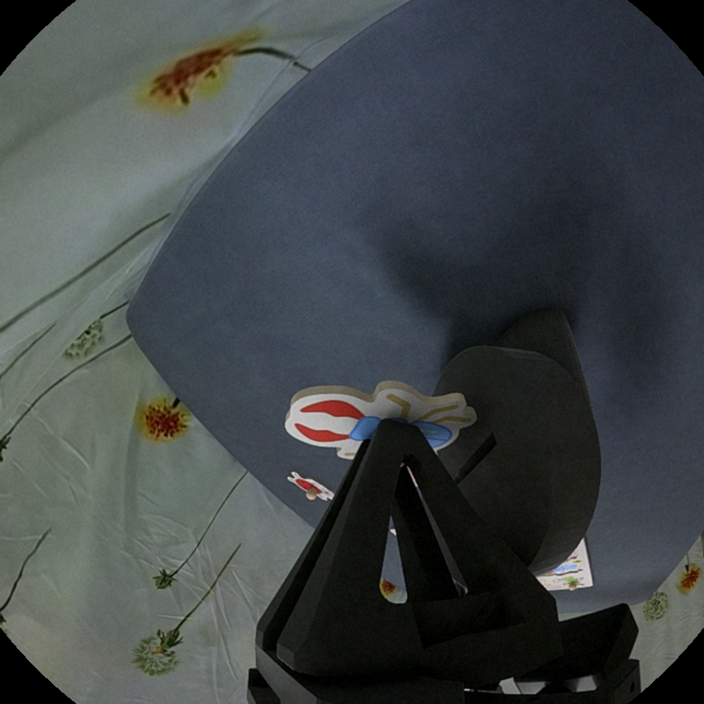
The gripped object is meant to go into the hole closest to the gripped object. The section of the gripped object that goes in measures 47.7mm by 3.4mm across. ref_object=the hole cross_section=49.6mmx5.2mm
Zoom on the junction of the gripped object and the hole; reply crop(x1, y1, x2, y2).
crop(230, 240, 560, 570)
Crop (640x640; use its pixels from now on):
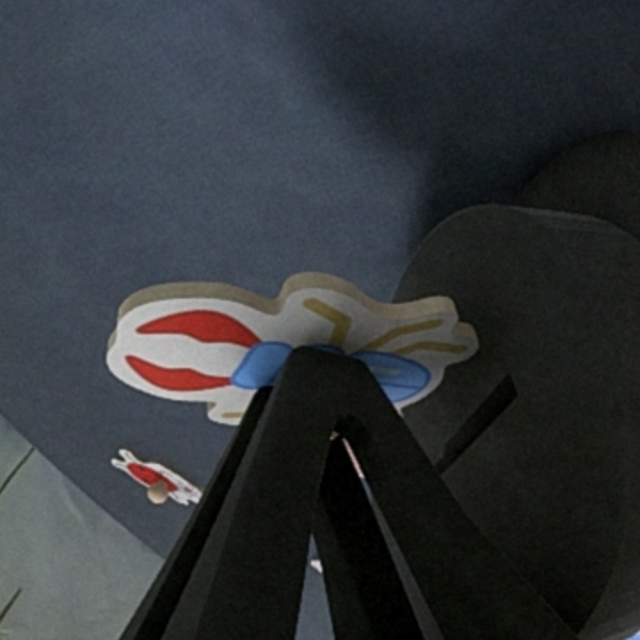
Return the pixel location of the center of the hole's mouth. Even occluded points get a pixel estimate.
[455, 447]
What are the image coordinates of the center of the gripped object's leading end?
[432, 383]
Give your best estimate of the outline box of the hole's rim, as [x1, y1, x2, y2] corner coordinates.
[407, 371, 518, 502]
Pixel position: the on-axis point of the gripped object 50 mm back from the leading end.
[203, 348]
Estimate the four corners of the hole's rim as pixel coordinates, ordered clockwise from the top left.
[509, 371], [518, 395], [411, 502], [407, 482]
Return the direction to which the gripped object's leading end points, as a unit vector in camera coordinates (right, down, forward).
[0.94, 0.23, 0.26]
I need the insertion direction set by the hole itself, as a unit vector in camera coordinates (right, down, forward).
[0.99, 0.08, 0.14]
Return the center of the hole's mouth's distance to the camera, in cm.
13.0 cm
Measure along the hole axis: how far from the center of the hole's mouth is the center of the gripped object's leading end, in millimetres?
5 mm
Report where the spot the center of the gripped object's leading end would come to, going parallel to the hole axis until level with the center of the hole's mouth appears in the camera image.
[451, 382]
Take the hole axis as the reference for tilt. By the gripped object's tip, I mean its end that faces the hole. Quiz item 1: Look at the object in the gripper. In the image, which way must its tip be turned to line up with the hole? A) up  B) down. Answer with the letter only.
A
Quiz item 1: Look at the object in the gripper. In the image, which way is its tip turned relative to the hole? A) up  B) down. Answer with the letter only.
B
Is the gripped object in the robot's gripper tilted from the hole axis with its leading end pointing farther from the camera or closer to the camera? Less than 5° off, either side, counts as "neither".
farther
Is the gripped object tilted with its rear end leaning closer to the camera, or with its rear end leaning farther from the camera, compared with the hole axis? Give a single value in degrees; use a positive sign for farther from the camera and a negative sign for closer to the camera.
-9.5
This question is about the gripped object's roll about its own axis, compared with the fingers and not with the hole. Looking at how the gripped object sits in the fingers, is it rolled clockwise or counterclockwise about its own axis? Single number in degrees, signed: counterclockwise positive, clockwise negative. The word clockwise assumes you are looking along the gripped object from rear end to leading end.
-0.3
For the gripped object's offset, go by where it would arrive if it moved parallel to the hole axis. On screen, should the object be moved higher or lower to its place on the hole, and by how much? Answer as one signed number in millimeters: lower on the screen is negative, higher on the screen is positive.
-14 mm
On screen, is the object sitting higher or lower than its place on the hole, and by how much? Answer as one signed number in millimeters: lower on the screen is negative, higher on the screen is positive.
+14 mm
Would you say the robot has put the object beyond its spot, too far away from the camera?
Yes
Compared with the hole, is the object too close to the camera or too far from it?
Too far
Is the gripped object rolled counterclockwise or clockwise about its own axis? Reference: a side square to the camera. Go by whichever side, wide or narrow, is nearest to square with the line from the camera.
counterclockwise
